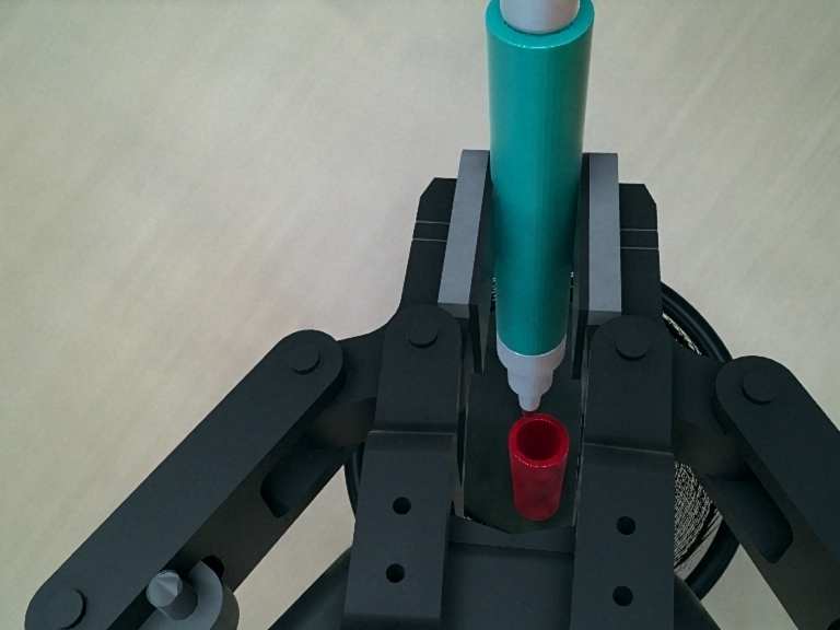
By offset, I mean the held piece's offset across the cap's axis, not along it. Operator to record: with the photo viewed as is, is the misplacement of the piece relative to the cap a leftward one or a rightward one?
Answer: Leftward

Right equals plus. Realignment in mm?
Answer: 2.8 mm

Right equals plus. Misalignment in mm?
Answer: -2.8 mm

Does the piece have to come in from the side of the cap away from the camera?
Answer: Yes

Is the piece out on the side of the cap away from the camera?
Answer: Yes

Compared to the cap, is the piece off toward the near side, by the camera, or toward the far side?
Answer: Toward the far side, 1.8 mm.
